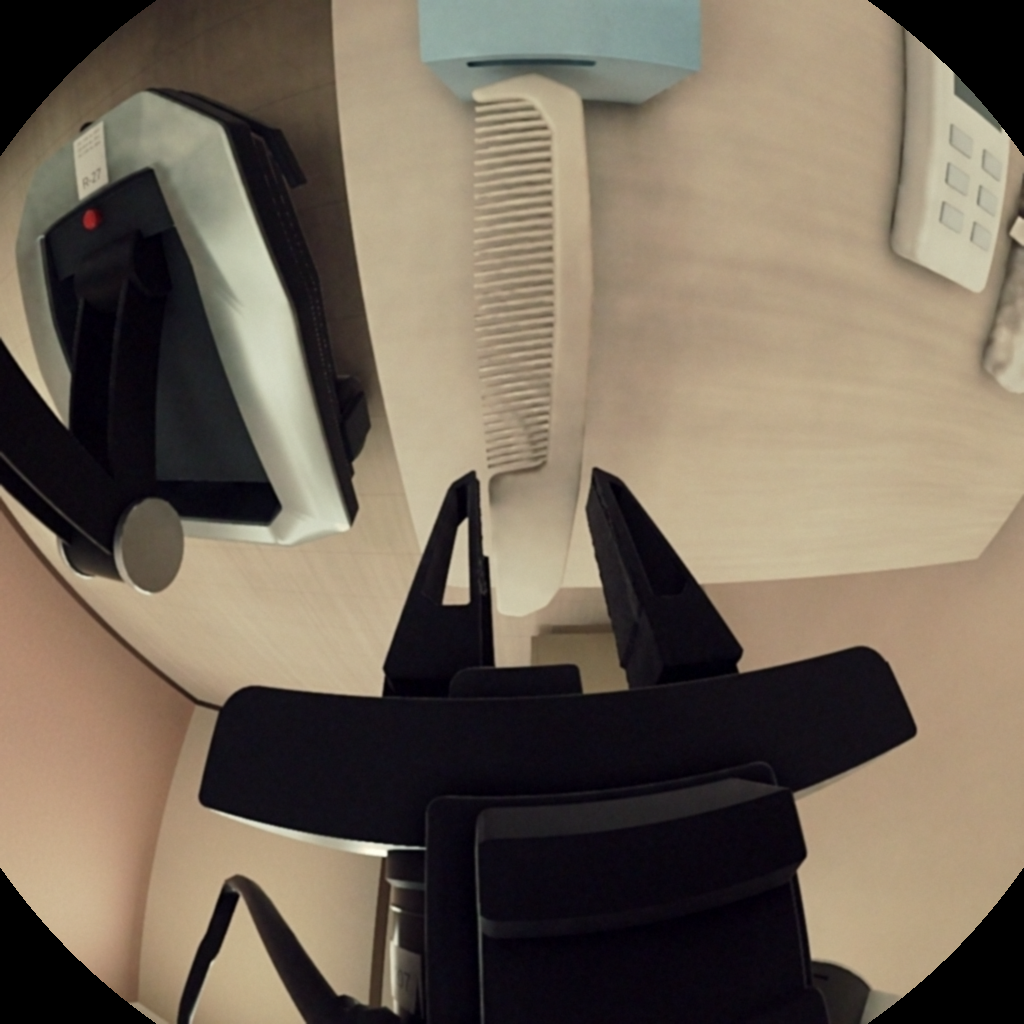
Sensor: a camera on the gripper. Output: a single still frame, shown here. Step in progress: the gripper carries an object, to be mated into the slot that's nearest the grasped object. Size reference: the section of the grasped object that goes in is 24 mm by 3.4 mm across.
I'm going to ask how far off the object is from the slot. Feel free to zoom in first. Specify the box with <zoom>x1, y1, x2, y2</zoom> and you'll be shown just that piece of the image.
<zoom>310, 0, 790, 480</zoom>
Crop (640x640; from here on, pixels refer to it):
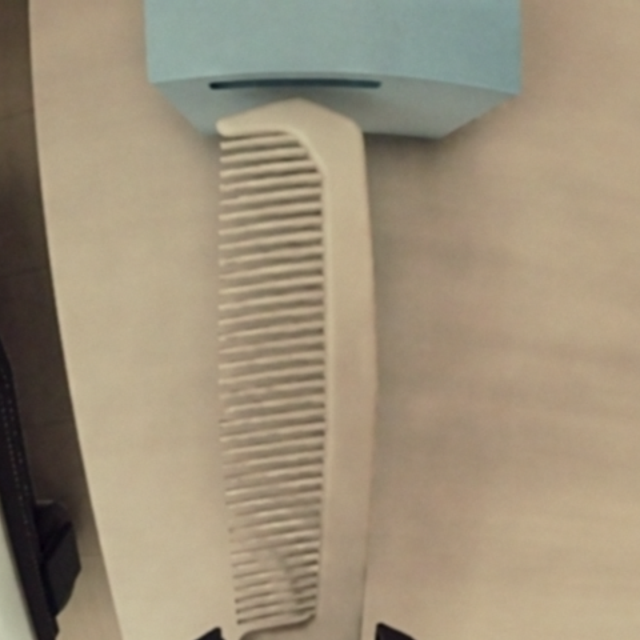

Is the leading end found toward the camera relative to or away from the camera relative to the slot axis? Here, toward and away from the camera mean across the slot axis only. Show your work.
Leading end at [295, 98], slot at [295, 82]
Gap along the axis ≈ 2.4 mm
Pushed straight in, it lands at [294, 86]
Its miss has a component of 4.1 px away from the camera
Scale that way ≈ 1.48 px/mm
Offset = 4.1 / 1.48 = 2.8 mm
So: away

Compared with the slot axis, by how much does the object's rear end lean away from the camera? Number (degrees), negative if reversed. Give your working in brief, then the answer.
Leading end at [295, 98]
50 mm back along its center line: [293, 378]
If it were straight, that would be at [300, 374]
The difference has a component of 5.7 px toward the camera
At about 1.31 px/mm, that's 5.7 / 1.31 = 4.4 mm
Its rear end leans asin(4.4 / 50) = 5° that way, so its leading end points away from the camera
So: -5

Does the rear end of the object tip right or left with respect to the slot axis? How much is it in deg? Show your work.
Leading end at [295, 98]
50 mm back along its center line: [293, 378]
If it were straight, that would be at [300, 374]
The difference has a component of 7.1 px left
At about 5.85 px/mm, that's 7.1 / 5.85 = 1.2 mm
Its rear end leans asin(1.2 / 50) = 1° that way, so its leading end points right
So: left, 1 degree

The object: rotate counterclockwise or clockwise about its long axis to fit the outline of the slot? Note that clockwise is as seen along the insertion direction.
counterclockwise

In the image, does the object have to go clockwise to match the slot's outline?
No.

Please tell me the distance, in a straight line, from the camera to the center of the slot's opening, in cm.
10.3 cm

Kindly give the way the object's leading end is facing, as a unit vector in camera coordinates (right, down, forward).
[0.00, -0.78, -0.63]

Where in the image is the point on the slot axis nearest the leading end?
[295, 95]

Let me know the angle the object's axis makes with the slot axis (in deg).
5 degrees
